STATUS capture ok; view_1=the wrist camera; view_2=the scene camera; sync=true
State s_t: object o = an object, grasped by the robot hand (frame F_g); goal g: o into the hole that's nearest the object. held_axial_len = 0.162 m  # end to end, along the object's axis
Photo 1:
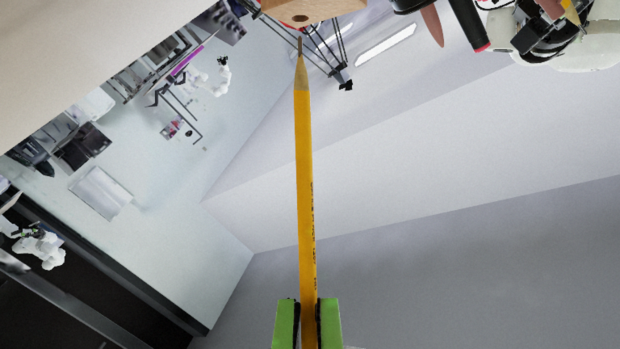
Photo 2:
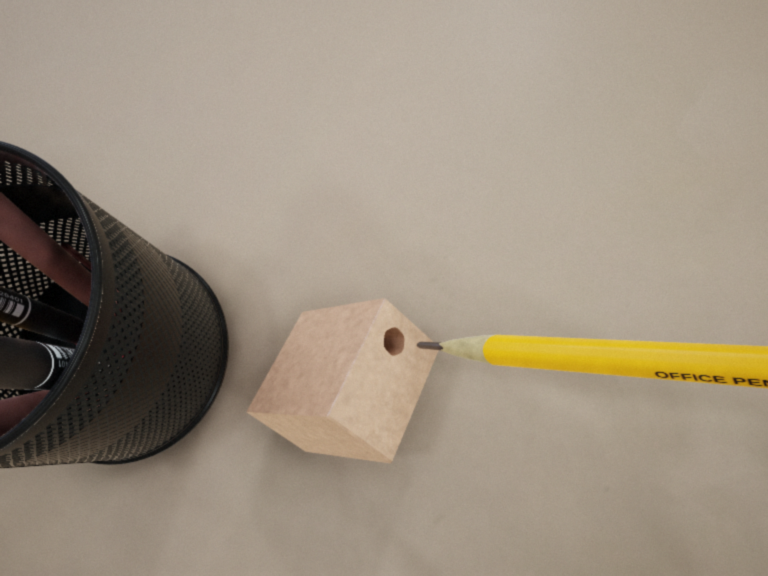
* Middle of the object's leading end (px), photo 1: (299, 36)
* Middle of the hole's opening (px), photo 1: (300, 18)
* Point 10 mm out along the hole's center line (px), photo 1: (300, 40)
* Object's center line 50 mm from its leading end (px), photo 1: (303, 145)
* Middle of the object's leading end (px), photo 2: (417, 344)
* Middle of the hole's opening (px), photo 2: (394, 341)
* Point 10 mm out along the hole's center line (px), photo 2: (418, 339)
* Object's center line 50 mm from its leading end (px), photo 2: (583, 355)
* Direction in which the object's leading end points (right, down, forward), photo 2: [-0.68, 0.02, 0.73]
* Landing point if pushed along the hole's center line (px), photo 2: (396, 346)
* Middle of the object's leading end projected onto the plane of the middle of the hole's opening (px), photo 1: (299, 17)

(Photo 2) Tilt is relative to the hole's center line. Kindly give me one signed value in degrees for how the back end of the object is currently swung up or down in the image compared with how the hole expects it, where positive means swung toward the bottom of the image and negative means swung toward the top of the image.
+6°

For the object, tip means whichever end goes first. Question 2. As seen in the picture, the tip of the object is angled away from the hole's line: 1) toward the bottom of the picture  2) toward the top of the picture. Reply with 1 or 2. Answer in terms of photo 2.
2

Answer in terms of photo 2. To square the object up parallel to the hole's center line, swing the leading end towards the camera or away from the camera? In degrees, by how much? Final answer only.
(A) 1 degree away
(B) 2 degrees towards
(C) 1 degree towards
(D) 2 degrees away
D

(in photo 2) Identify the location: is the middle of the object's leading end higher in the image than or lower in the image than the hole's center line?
Lower

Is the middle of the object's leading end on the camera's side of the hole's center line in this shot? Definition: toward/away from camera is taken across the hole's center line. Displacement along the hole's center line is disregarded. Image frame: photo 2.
No
